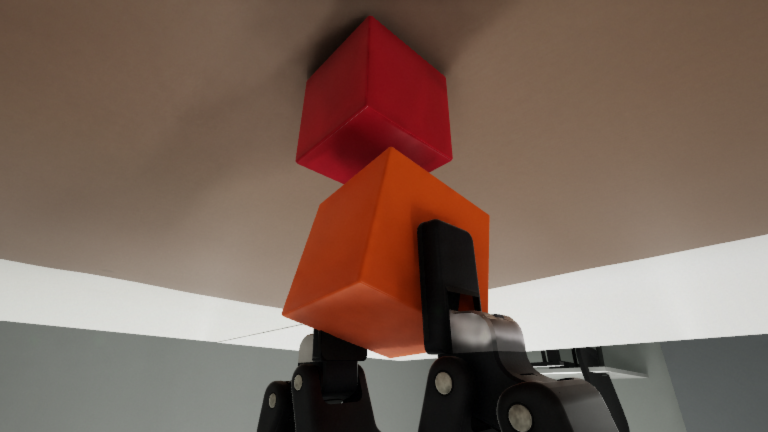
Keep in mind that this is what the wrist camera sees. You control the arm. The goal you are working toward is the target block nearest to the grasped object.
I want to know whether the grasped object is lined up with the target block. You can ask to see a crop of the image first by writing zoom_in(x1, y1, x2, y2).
zoom_in(190, 0, 520, 330)
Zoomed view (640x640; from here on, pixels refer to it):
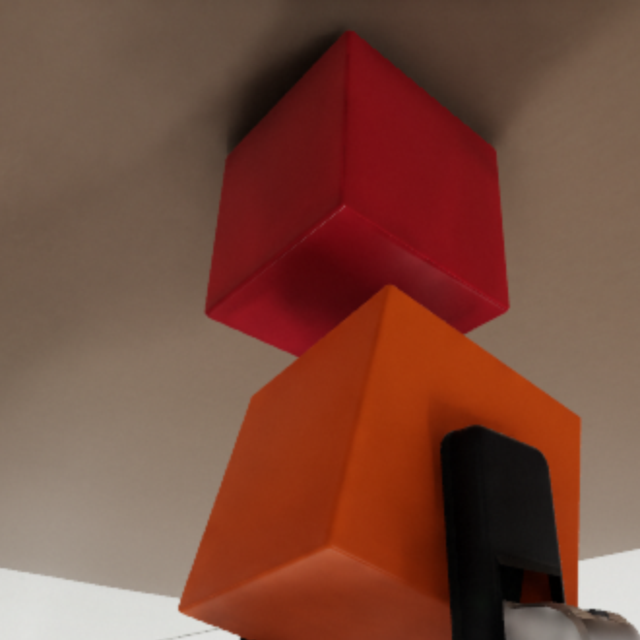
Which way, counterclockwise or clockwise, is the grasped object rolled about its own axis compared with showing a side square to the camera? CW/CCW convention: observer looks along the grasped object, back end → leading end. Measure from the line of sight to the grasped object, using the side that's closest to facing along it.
clockwise
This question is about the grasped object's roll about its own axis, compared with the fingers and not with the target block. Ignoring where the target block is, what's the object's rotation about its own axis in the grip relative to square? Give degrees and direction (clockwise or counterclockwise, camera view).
8.4° counterclockwise
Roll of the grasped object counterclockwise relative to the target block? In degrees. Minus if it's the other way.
5.7
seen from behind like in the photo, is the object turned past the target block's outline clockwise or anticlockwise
anticlockwise
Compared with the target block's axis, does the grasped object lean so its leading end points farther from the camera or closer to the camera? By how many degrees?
9.0° farther
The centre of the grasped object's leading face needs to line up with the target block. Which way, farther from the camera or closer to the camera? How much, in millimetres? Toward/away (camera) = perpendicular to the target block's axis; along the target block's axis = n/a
1.0 mm closer
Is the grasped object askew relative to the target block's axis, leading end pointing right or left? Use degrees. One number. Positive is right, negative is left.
9.6
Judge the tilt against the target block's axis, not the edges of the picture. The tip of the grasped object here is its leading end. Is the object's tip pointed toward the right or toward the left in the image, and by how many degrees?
Toward the right, 9.6°
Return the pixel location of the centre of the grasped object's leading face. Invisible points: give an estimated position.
[408, 405]
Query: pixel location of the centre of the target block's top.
[355, 315]
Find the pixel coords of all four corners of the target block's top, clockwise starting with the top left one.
[200, 318], [341, 203], [513, 312], [365, 390]
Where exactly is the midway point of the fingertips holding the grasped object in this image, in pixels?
[380, 465]
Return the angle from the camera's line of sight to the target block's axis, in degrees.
55.6
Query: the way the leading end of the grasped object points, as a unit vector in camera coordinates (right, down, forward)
[0.18, -0.80, 0.57]
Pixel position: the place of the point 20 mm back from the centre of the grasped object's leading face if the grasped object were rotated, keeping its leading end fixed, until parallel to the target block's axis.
[410, 496]
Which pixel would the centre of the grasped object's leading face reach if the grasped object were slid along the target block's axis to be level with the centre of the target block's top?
[407, 318]
